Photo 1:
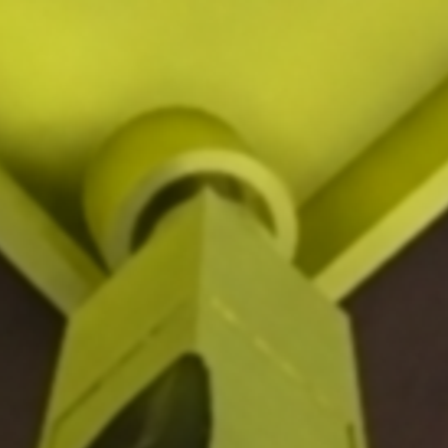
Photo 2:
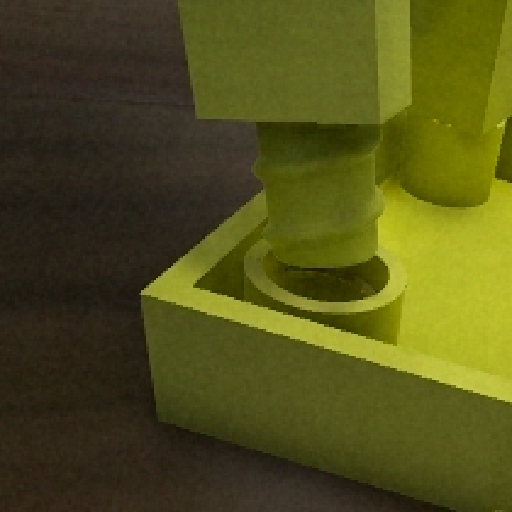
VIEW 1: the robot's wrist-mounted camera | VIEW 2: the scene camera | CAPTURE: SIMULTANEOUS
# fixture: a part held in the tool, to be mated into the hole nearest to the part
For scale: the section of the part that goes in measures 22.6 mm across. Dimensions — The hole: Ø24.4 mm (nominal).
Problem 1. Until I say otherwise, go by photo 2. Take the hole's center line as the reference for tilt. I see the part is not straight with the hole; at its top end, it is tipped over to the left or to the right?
It is tipped to the left.
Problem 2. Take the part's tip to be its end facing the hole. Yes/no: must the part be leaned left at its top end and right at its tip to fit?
no
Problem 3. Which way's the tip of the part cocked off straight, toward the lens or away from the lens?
Toward
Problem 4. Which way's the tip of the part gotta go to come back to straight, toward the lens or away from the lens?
Away
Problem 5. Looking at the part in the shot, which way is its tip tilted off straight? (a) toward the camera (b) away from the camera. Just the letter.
a
